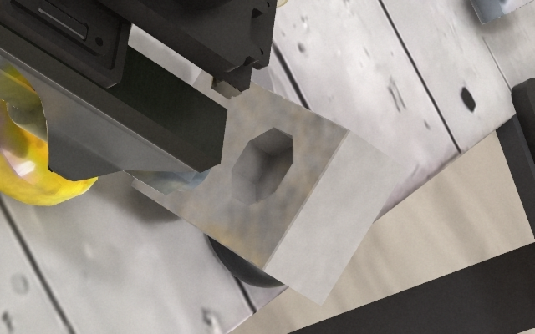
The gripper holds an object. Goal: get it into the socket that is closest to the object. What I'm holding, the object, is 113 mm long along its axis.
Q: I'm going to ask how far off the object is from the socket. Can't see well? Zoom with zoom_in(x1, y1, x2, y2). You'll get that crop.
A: zoom_in(80, 40, 340, 300)
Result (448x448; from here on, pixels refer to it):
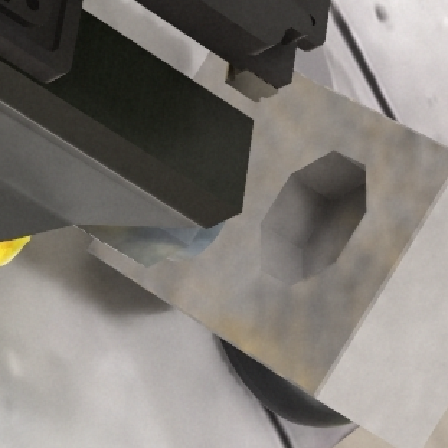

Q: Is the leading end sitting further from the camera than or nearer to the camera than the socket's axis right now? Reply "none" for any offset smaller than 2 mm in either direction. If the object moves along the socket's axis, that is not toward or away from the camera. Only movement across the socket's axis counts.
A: further

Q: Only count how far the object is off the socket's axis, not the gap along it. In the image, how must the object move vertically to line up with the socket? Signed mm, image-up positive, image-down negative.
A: +13.7 mm

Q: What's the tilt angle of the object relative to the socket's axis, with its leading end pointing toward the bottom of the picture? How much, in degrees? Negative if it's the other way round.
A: -1

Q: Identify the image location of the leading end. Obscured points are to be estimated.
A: (195, 218)

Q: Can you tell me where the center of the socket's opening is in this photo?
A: (312, 217)

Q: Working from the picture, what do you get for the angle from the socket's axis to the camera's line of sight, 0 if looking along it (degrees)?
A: 55°

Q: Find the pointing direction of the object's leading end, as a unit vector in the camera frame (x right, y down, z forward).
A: [0.69, 0.43, 0.58]

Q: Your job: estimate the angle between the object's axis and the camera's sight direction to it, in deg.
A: 56°

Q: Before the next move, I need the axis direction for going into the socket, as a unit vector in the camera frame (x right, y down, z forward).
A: [0.69, 0.44, 0.57]

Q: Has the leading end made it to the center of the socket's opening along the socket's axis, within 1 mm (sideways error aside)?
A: no

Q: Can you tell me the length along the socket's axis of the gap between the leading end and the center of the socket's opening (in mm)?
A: 15.4 mm

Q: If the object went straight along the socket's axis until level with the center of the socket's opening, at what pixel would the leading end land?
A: (245, 249)
